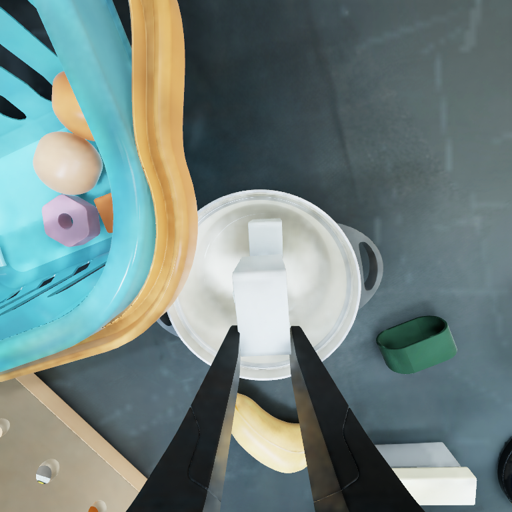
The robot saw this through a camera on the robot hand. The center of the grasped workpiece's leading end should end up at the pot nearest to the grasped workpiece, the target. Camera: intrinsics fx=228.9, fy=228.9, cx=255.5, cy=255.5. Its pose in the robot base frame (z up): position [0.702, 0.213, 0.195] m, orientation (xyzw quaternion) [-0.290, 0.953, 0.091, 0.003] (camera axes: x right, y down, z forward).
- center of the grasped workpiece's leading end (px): (264, 287)
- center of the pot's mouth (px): (259, 292)
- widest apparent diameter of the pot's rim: 194 px
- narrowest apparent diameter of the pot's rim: 185 px
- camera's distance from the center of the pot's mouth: 13.4 cm
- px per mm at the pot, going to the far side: 1.7
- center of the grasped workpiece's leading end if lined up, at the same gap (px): (258, 294)
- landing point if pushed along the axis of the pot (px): (264, 284)

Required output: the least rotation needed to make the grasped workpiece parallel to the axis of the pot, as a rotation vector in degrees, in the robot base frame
[0, 1, 0]

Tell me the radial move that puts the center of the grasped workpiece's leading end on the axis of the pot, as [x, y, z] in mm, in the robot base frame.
[0.0, 5.4, 0.0]

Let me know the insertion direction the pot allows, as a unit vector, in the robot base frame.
[0.00, 0.00, -1.00]

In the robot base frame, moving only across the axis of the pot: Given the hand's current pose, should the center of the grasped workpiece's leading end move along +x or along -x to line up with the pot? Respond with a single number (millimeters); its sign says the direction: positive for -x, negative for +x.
0.0

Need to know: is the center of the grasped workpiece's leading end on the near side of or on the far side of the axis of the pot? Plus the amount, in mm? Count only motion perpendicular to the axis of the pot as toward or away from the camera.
near side, 4.8 mm

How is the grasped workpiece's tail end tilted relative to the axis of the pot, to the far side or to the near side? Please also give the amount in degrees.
far side, 1°

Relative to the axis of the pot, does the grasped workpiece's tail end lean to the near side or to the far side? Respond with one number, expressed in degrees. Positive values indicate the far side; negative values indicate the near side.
1

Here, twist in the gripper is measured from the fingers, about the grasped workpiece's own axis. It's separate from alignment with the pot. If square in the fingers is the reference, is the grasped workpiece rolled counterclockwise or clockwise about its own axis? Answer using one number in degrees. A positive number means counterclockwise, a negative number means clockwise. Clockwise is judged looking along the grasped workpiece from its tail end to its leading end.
5
